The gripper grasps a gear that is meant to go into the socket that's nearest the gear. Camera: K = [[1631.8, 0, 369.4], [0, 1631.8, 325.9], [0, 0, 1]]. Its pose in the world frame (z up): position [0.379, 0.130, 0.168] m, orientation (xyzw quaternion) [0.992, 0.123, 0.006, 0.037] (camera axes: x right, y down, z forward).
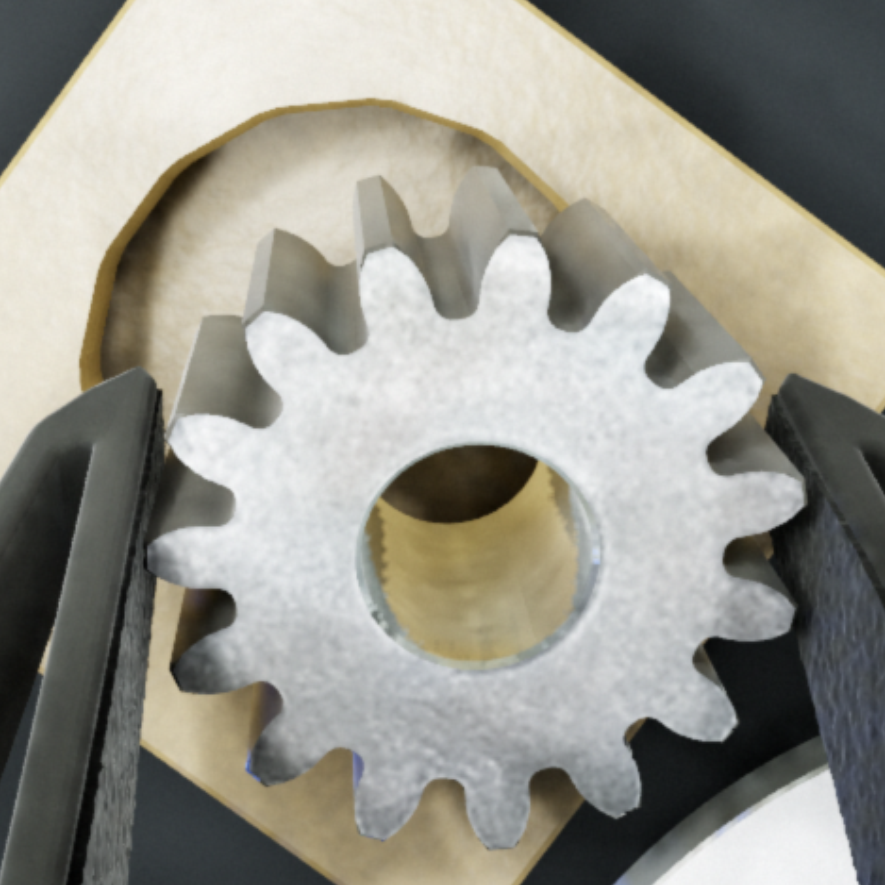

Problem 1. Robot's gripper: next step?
Swing the gear's back end 10° toward the top of the picture, pivoting on its leading end. Move the gear 7.6 mm left and 4.2 mm toward the top of the picture. Then push it straight in.

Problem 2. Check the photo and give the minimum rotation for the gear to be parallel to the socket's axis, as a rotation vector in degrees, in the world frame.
[-10, -4, 0]

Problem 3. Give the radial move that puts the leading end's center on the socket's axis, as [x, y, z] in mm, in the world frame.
[-8.4, 2.2, 0.0]

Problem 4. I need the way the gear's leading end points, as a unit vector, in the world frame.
[-0.07, 0.17, -0.98]
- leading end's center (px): (448, 432)
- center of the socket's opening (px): (352, 371)
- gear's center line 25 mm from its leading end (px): (477, 557)
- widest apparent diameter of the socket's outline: 542 px
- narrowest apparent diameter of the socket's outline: 535 px
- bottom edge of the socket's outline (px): (352, 639)
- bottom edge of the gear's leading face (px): (444, 680)
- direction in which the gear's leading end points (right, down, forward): [-0.03, -0.25, 0.97]

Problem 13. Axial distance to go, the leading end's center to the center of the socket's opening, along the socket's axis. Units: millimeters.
Unclear from nearly end-on: about 3 to 17 mm. A side view would settle it.
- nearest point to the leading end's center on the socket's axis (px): (351, 380)
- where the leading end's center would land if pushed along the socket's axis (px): (444, 422)
